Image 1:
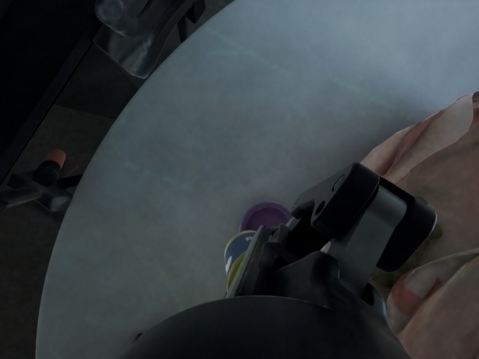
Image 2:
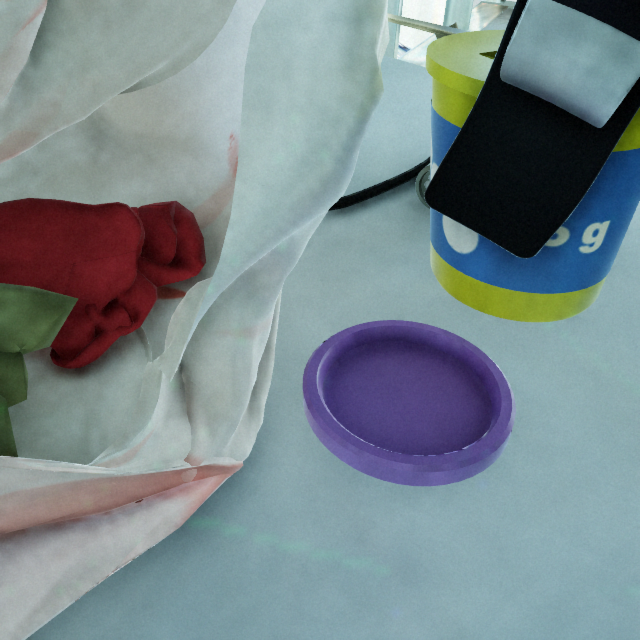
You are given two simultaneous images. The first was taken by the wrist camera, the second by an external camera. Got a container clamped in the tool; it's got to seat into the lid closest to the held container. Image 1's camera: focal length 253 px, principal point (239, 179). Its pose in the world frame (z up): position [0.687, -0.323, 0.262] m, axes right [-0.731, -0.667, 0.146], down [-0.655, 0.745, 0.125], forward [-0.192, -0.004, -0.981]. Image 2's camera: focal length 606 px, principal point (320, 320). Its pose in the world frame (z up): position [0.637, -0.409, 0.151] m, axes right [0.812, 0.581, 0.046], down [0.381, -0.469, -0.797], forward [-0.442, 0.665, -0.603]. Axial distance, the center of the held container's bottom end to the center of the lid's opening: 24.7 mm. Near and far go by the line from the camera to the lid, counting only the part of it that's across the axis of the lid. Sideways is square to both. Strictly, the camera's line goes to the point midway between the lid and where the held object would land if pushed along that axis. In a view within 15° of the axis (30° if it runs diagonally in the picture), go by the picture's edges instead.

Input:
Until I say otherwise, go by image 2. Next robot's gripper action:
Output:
Shift the container 0.017 m left and 0.017 m towards the camera. Then guide it straight in.
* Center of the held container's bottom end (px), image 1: (248, 253)
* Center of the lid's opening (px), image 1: (268, 231)
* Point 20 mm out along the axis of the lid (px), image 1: (275, 239)
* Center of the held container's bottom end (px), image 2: (511, 274)
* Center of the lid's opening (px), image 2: (408, 382)
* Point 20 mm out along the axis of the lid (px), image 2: (420, 315)
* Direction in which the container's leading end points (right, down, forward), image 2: [-0.02, 0.80, 0.60]
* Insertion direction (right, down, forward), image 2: [-0.05, 0.80, 0.60]
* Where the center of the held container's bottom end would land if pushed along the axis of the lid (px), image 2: (488, 356)
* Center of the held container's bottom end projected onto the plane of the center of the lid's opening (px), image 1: (243, 241)
